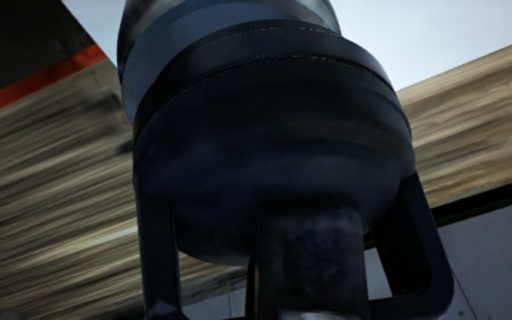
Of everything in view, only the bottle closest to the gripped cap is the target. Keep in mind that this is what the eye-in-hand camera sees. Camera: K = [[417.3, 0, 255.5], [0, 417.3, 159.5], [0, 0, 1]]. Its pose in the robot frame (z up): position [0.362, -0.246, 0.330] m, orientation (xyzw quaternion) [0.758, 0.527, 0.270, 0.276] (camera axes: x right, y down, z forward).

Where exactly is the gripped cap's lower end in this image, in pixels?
[260, 113]
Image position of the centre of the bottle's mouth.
[237, 99]
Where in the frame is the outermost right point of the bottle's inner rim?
[336, 82]
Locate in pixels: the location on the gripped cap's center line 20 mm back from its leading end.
[272, 165]
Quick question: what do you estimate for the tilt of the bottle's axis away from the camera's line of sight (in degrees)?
37°
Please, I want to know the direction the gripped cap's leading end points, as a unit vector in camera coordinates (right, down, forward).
[-0.15, -0.81, 0.57]
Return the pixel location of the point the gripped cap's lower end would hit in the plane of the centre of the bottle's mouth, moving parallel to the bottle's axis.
[254, 83]
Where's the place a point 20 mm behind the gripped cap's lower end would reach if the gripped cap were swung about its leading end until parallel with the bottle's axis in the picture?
[270, 157]
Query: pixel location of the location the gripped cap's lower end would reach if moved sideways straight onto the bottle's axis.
[241, 129]
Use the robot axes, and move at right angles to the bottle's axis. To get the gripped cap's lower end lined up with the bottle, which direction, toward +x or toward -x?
+x
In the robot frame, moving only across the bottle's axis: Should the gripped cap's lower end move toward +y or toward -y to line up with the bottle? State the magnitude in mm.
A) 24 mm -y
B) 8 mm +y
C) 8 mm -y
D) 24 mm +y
C
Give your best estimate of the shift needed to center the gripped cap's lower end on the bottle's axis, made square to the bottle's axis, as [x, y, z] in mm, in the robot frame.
[4.1, -7.8, 0.0]
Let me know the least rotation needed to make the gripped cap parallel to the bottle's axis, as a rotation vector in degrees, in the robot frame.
[-1, -10, 0]
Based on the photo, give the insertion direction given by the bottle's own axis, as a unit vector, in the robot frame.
[0.00, 0.00, -1.00]
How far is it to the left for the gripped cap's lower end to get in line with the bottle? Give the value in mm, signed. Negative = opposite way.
+7
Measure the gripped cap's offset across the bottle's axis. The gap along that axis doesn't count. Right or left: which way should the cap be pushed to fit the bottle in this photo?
It should be pushed to the left.
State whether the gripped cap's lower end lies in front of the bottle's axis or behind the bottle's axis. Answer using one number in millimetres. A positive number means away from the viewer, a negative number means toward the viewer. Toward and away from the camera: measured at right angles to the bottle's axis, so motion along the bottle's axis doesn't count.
-5
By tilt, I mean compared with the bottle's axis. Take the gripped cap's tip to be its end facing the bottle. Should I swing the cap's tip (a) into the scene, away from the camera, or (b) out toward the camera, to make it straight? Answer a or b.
a
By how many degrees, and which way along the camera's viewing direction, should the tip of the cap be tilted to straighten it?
10° away from the camera
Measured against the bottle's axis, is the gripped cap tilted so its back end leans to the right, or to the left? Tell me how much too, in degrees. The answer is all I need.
Right, 1°
